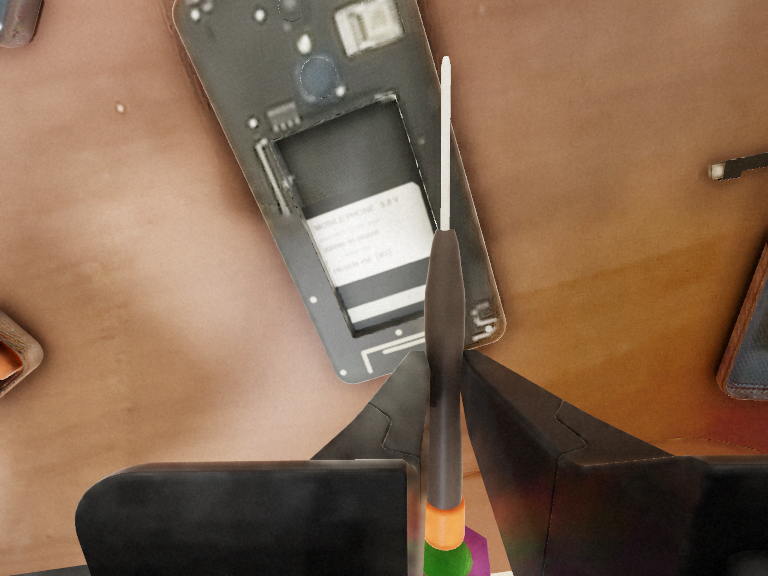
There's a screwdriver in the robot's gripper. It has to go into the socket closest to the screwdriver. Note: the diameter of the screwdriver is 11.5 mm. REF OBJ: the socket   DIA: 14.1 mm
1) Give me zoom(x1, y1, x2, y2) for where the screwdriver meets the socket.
zoom(330, 356, 550, 576)
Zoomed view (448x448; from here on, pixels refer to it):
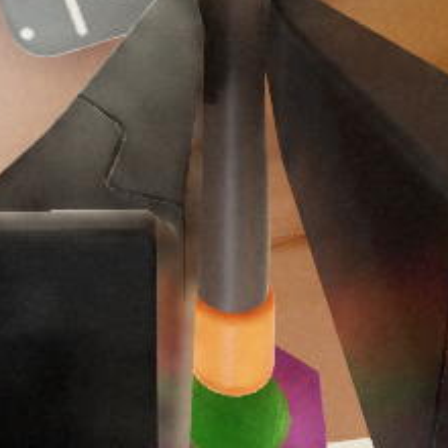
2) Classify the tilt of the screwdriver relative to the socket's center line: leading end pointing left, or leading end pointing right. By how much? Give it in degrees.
right, 5 degrees
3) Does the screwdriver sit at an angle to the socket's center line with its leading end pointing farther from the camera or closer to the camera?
closer
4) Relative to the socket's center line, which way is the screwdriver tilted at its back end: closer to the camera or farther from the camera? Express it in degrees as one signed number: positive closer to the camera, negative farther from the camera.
-7
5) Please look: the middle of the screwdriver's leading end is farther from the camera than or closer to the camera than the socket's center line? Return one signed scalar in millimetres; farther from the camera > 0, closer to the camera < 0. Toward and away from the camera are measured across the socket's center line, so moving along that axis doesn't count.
+4
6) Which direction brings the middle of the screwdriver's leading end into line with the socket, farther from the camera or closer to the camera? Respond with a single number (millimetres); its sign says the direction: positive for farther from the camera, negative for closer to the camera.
-4
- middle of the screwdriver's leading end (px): (230, 366)
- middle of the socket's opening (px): (230, 406)
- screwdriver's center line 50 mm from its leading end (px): (232, 22)
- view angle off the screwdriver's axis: 47 degrees
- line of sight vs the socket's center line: 38 degrees
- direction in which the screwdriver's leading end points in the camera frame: [0.03, 0.98, 0.20]
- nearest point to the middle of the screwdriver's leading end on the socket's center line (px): (231, 394)
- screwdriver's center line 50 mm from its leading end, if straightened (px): (265, 50)
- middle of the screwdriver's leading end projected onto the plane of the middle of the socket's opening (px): (229, 377)
